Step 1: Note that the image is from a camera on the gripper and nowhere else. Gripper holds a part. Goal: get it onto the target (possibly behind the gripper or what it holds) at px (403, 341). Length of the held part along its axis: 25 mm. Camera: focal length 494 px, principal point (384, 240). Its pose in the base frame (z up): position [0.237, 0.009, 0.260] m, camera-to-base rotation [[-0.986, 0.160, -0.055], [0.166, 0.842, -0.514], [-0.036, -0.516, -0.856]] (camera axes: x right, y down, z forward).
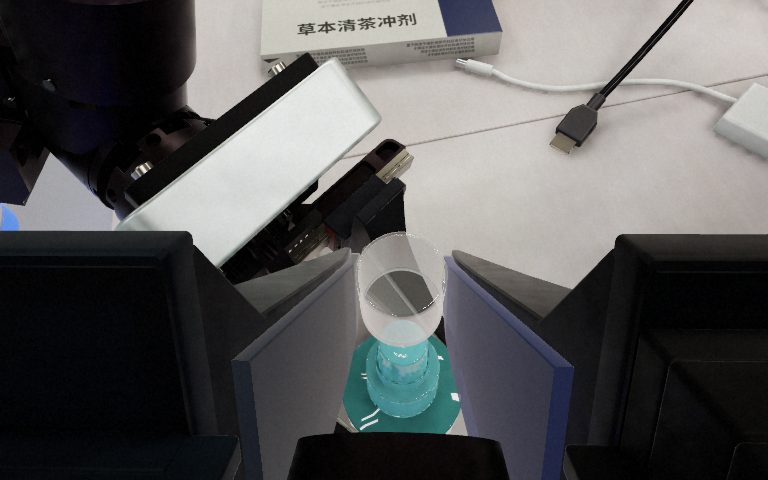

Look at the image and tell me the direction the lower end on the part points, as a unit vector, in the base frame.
[-0.02, -0.13, -0.99]
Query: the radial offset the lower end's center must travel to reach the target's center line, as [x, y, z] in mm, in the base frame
[-0.3, 0.0, 0.0]
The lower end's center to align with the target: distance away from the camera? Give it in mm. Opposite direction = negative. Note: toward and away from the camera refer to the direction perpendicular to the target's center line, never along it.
0.1
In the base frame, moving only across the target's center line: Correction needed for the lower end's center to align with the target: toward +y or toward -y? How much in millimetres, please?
0.0 mm
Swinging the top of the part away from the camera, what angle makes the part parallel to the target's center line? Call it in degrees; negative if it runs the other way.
7
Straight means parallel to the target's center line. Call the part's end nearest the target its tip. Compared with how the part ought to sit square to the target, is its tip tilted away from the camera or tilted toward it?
Away from the camera
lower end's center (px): (401, 306)
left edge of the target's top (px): (378, 341)
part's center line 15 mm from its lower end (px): (401, 288)
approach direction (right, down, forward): [0.04, 0.52, 0.86]
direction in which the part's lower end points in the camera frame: [0.03, 0.40, 0.91]
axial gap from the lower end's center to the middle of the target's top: 26.6 mm
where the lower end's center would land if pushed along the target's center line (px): (402, 342)
